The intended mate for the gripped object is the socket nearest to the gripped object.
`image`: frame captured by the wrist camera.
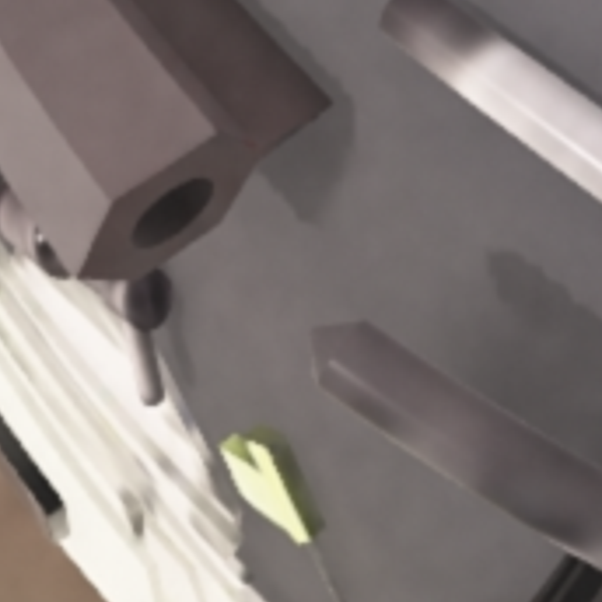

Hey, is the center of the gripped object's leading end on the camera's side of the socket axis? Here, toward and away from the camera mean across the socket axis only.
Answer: yes
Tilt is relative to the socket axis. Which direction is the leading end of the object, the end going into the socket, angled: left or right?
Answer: left
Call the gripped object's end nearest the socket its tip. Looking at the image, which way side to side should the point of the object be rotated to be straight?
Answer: Right
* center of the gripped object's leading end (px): (311, 331)
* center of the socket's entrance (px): (172, 214)
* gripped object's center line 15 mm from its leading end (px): (448, 426)
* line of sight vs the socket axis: 68°
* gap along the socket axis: 0.0214 m
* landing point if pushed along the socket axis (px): (169, 166)
